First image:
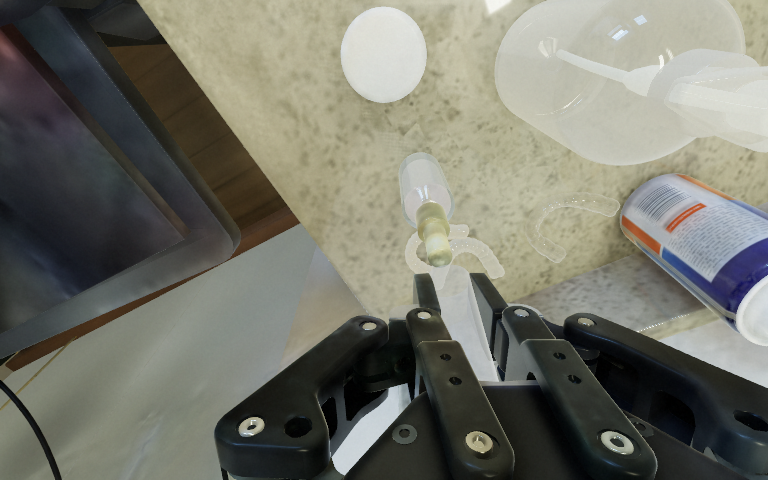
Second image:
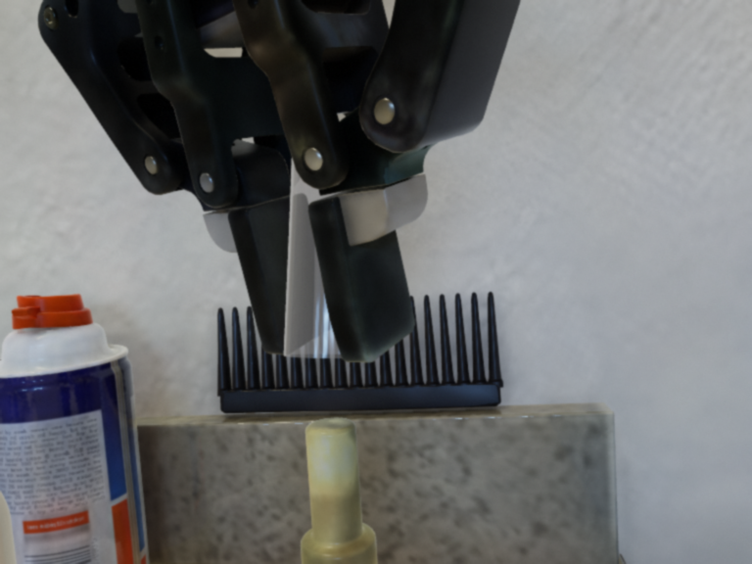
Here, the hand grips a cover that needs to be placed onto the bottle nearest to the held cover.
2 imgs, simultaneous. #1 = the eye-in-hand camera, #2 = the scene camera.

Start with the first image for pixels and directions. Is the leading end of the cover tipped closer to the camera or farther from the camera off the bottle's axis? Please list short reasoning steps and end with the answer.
Leading end at [446, 281]
30 mm back along its center line: [458, 335]
If it were straight, that would be at [457, 326]
The difference has a component of 9.6 px farther from the camera
At about 1.9 px/mm, that's 9.6 / 1.9 = 5.1 mm
Its back end leans asin(5.1 / 30) = 10° that way, so its leading end points closer to the camera
=> Closer

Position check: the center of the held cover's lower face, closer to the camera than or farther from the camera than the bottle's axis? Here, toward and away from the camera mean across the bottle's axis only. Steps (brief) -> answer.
The first image: leading end at [446, 281], bottle at [440, 258]
The second image: leading end at [328, 356], bottle at [330, 423]
Let g be the gap along the axis, d the offset away from the first image's camera, and s the offset to the right in the first image
s ≈ 0.4 mm
In the first image it looks 10.7 mm out along the axis: 0.55 g + 0.84 d = 10.7
In the second image it looks 15.8 mm out along the axis: 0.95 g + 0.27 d + 0.13 s = 15.8
Solving: g = 15.9 mm, d = 2.3 mm
=> Farther

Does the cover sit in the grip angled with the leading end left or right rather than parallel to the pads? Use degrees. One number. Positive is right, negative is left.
-1
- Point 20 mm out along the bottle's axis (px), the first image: [446, 282]
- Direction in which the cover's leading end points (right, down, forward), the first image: [-0.02, -0.63, 0.78]
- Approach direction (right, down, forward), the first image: [0.01, -0.49, 0.87]
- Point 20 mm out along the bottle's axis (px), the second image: [324, 341]
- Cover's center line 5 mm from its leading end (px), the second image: [328, 335]
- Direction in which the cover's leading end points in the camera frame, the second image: [-0.01, 1.00, -0.08]
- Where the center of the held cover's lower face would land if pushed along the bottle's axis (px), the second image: [332, 420]
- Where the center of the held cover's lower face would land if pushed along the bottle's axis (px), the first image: [442, 262]

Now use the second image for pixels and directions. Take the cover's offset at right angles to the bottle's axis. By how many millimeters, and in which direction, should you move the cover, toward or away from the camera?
2.4 mm toward the camera
